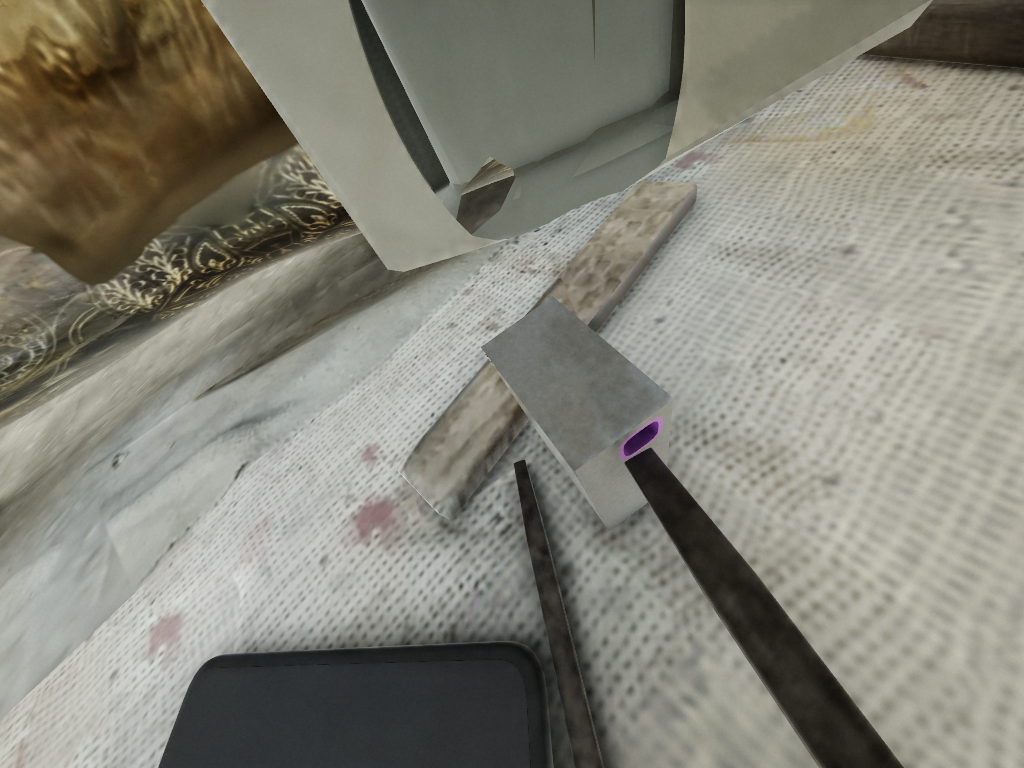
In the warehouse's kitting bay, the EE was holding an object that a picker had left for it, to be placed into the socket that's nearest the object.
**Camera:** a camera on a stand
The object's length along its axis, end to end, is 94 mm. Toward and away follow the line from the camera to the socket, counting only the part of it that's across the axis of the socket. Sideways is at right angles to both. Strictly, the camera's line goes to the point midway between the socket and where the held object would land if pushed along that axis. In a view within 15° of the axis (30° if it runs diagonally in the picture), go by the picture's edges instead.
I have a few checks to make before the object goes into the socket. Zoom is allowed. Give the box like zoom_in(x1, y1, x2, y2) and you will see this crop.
zoom_in(530, 350, 790, 610)
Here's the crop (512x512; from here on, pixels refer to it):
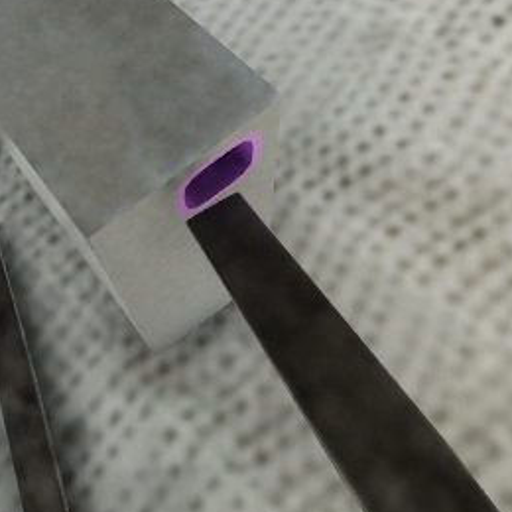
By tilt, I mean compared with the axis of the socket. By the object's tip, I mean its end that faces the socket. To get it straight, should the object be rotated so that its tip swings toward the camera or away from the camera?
Away from the camera
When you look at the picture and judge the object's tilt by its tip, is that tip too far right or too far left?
The tip is too far right.
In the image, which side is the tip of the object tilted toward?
Right
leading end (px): [212, 207]
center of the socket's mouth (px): [219, 176]
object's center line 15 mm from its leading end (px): [305, 338]
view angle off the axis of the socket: 72.3 deg
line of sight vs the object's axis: 79.3 deg
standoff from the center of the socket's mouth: 3 mm
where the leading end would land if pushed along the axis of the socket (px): [195, 189]
